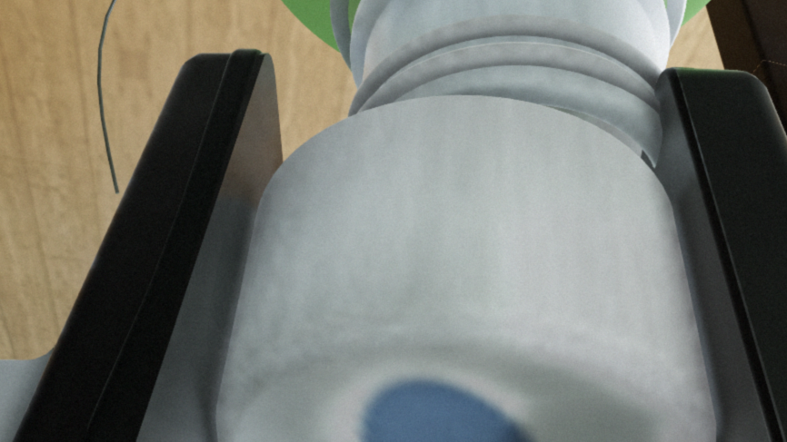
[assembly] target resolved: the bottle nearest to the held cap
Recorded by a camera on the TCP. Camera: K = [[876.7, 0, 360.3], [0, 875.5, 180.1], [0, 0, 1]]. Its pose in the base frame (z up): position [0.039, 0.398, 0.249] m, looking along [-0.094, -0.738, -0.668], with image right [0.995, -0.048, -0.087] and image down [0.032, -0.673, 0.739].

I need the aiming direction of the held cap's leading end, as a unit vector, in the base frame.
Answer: [0.00, -0.05, -1.00]

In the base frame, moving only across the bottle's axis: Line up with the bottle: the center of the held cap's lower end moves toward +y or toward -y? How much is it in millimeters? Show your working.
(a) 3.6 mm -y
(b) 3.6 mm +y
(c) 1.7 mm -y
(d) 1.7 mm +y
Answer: Move to the right ≈ 4.0 mm, along [1.00, 0.07, 0.00]
Move away from the viewer ≈ 2.0 mm, along [0.07, -1.00, 0.00]
y: 4.0 × 0.07 + 2.0 × -1.0 = -1.7 mm
=> c

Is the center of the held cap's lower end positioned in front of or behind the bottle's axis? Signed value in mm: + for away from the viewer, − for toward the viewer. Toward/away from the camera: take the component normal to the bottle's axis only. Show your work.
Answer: Leading end at (460, 253), bottle at (513, 210)
Gap along the axis ≈ 5.7 mm
Pushed straight on, it lands at (460, 194)
Its miss has a component of 16.9 px toward the viewer
Scale that way ≈ 8.43 px/mm
Offset = 16.9 / 8.43 = 2.0 mm
=> -2.0

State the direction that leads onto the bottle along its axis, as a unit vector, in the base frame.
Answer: [0.00, 0.00, -1.00]

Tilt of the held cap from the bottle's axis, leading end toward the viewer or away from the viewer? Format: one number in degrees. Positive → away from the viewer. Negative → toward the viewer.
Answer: 3

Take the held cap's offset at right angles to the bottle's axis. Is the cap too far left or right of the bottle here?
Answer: left

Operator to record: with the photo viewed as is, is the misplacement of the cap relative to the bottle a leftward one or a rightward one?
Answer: Leftward

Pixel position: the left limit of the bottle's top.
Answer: (348, 211)

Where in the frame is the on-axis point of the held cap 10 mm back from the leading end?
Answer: (458, 371)

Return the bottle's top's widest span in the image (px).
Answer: 339

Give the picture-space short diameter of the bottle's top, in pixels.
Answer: 218

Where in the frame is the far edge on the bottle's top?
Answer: (511, 305)

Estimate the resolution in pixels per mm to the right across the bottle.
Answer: 13.0

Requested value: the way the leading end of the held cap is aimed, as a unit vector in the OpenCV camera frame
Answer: [0.09, -0.71, 0.70]

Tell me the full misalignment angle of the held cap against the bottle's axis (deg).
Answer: 3
